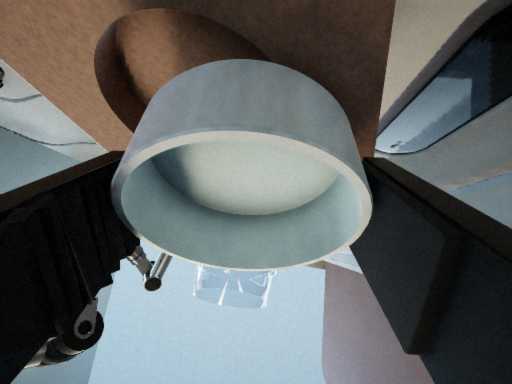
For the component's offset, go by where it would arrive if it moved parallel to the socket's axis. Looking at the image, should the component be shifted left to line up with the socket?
Yes
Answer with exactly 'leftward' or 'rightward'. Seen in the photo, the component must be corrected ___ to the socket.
leftward
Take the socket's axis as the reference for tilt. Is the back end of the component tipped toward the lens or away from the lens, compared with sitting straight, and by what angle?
Toward the lens, 10°
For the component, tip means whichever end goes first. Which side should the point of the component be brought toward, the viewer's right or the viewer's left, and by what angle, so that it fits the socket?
The viewer's right, 5°
